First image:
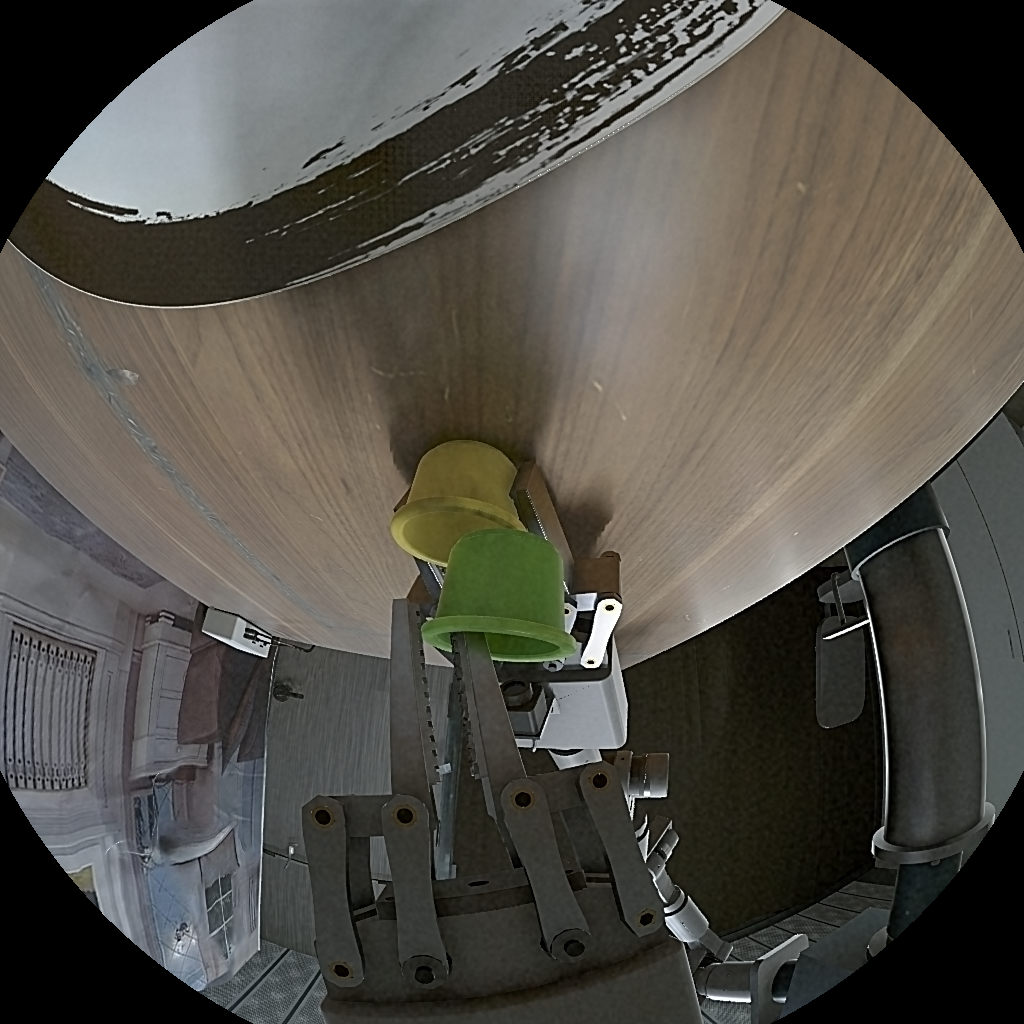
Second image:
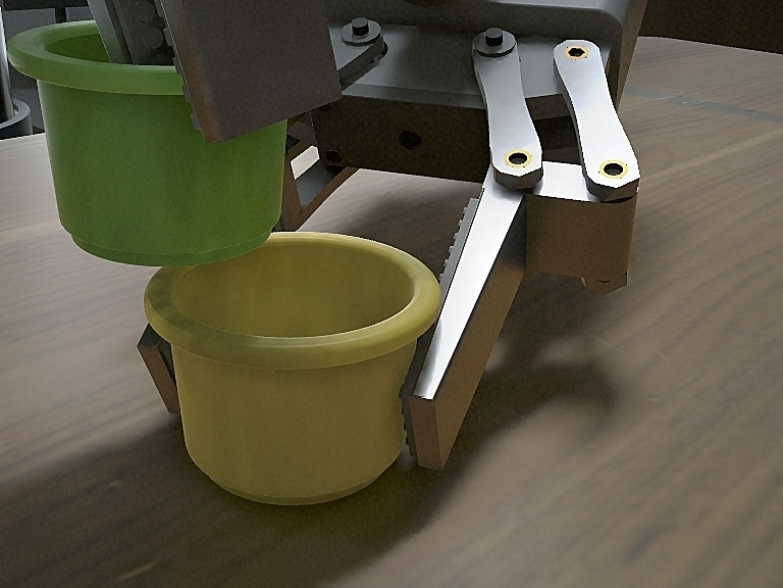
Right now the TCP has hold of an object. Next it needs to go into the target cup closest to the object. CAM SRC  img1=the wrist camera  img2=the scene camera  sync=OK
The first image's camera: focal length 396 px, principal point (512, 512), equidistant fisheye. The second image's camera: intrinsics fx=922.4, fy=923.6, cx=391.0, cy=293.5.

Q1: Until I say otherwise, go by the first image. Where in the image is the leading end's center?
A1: (507, 552)
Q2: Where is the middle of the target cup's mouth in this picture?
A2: (458, 542)
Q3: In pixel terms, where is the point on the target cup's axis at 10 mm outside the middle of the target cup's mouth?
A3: (455, 566)
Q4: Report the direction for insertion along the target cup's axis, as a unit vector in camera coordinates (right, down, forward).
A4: [0.06, -0.85, 0.52]
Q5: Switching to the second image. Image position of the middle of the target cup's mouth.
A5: (294, 281)
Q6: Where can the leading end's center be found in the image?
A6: (173, 229)
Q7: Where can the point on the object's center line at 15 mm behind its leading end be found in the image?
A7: (170, 150)
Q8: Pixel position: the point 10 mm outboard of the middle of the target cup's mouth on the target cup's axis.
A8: (293, 231)
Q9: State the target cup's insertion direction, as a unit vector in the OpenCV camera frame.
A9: [-0.03, 0.91, 0.40]
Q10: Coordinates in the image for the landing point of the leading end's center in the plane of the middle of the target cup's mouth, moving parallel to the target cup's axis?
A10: (176, 271)
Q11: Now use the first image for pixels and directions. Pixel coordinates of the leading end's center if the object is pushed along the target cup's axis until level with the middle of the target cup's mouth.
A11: (508, 531)
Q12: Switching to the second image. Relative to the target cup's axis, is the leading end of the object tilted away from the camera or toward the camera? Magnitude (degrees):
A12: 1° away
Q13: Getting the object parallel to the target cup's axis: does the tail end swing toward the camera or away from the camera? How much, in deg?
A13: 1° away
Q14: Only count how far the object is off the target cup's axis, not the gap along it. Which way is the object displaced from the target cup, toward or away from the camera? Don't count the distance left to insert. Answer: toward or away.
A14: away
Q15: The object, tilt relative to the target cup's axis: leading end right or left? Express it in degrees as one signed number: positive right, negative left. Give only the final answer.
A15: -1
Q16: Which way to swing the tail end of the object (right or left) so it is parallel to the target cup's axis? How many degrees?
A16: 1° left
